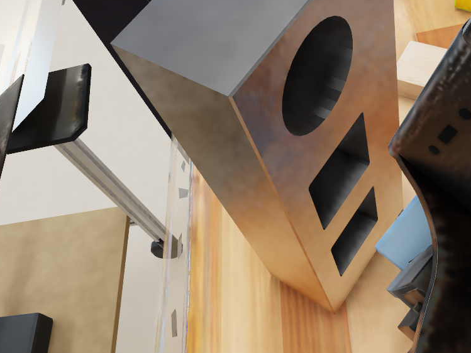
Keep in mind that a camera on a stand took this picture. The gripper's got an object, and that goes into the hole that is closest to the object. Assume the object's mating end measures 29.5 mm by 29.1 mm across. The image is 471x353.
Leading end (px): [405, 212]
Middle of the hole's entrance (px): [342, 174]
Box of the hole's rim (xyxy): [307, 110, 370, 231]
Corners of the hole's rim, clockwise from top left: [362, 110], [370, 163], [323, 231], [307, 187]
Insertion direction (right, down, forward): [-0.78, -0.41, 0.48]
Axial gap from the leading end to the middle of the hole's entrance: 24.1 mm
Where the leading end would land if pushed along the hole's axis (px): [339, 179]
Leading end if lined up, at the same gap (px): [408, 205]

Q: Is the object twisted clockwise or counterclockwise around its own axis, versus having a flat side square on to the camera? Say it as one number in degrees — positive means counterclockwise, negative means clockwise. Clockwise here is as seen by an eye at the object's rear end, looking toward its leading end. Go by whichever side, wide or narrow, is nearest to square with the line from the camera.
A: -3

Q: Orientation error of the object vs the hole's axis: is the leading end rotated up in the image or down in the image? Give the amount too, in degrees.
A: Up, 12 deg

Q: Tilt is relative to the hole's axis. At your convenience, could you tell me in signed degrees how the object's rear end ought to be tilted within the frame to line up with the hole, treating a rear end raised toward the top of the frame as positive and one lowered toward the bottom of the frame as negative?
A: +12°

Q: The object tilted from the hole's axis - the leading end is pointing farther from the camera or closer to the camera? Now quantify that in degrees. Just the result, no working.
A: Closer, 9 deg

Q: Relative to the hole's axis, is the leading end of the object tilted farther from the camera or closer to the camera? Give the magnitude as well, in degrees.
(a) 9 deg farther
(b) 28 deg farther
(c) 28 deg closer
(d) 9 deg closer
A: d

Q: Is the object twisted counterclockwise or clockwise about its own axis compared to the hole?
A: Counterclockwise
